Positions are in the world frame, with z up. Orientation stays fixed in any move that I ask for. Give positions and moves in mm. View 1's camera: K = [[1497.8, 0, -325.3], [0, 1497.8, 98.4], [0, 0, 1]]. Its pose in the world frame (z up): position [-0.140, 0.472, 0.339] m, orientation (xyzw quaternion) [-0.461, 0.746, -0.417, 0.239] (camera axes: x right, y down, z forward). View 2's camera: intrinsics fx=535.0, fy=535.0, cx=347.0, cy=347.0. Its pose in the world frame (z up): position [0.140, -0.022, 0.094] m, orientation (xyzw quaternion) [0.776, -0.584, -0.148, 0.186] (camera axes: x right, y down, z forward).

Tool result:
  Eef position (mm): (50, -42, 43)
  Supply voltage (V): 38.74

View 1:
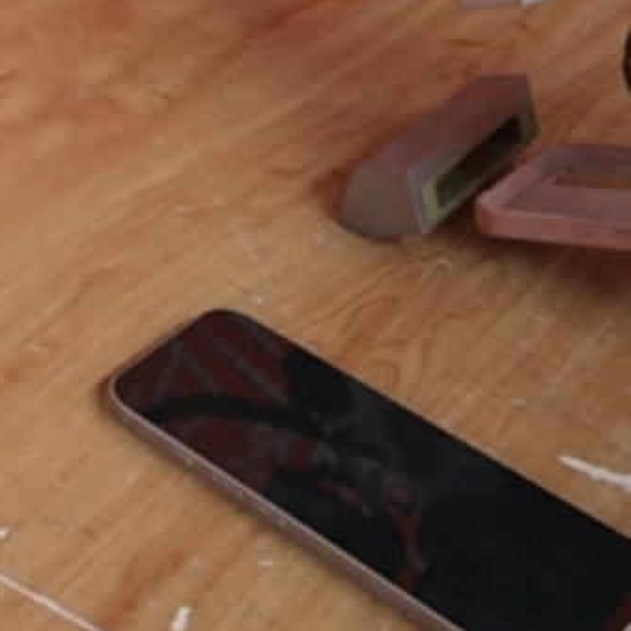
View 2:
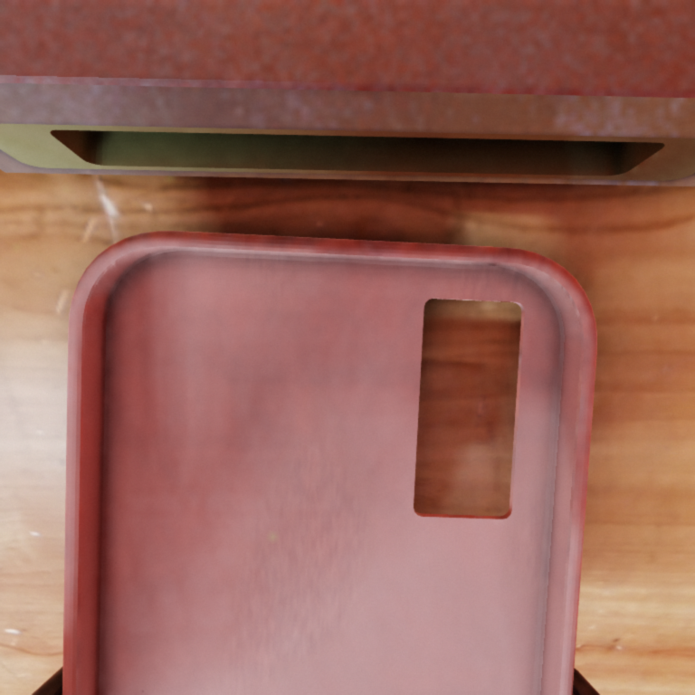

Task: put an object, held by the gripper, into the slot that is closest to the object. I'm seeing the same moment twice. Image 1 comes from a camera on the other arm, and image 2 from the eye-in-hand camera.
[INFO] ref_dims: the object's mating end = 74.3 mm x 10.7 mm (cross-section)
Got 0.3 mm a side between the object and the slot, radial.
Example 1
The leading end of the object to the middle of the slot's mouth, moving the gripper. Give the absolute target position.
(63, -41, 47)
